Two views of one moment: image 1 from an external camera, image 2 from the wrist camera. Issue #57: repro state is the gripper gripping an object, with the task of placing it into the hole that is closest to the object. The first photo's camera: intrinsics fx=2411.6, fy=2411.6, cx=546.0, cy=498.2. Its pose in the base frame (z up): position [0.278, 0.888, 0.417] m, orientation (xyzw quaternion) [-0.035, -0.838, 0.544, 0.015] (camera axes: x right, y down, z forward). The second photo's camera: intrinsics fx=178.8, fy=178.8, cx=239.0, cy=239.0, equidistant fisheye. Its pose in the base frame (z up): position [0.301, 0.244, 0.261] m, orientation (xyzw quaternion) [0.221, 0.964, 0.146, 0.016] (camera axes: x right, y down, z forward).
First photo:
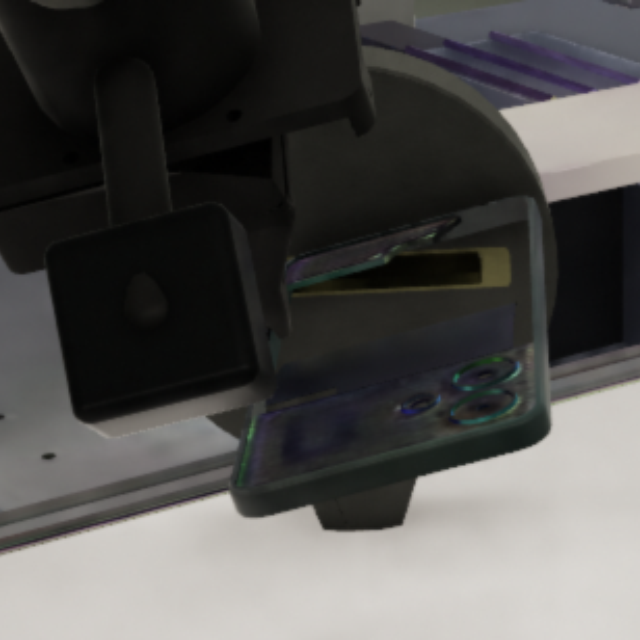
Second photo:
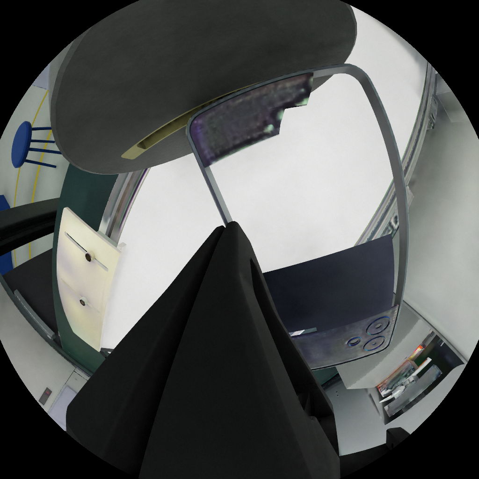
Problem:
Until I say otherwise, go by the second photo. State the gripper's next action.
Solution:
Tilt the object's tail end 3 deg right, pivoting on its leading end. Twist it 14 deg clockwise, as seen from its tail end. Shift the object 22.2 mm left and 6.3 mm to the far side. Then push it straight in.
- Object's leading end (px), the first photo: (411,235)
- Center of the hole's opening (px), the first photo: (347,274)
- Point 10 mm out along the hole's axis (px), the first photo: (347,285)
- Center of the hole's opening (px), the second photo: (220,102)
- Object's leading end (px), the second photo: (271,81)
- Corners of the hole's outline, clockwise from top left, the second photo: (135,145), (304,73), (297,83), (145,149)
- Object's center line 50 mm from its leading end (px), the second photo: (322,202)
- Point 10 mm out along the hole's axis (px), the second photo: (230,120)
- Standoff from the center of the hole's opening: 4.4 mm
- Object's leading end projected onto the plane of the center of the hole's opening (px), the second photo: (266,72)
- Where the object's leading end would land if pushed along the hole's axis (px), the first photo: (410,230)
